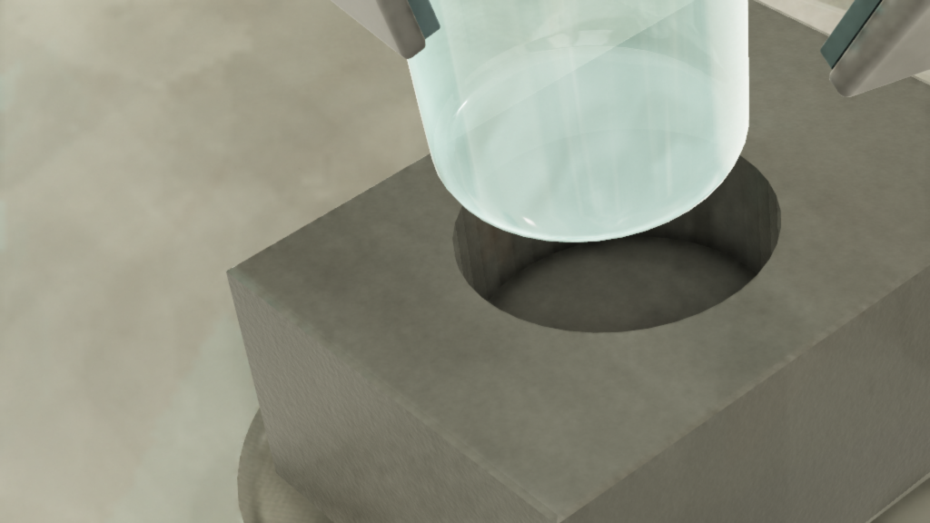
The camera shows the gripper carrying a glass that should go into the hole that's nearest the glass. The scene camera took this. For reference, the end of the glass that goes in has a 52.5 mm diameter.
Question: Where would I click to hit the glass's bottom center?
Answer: (589, 140)
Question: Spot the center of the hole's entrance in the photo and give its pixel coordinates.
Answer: (615, 224)
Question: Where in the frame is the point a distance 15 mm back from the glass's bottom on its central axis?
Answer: (580, 67)
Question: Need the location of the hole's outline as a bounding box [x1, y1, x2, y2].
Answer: [453, 128, 781, 332]
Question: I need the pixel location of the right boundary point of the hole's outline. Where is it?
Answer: (780, 207)
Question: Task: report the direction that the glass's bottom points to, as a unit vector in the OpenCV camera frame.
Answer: [0.13, 0.72, 0.68]
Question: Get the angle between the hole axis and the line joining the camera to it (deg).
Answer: 52
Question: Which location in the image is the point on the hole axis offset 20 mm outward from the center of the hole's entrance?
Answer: (605, 124)
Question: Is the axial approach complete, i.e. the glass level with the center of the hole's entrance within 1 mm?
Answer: No
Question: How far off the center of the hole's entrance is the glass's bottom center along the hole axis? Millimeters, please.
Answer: 13.4 mm
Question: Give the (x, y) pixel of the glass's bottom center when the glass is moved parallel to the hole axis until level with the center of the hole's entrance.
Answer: (597, 205)
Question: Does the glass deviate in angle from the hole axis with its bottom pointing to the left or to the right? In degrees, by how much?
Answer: 1° right
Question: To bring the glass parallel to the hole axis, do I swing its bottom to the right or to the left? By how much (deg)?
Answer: 1° left
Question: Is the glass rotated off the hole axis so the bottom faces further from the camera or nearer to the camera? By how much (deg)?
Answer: 5° further
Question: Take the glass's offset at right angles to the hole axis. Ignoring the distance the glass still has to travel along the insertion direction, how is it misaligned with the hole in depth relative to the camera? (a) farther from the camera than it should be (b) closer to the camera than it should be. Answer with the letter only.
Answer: a
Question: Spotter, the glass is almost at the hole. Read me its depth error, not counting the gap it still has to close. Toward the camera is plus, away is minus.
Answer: -5.5 mm
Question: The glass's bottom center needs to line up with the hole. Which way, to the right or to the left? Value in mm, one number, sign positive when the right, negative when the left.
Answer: +2.7
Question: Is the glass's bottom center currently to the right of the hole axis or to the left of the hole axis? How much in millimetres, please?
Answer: 2.7 mm left
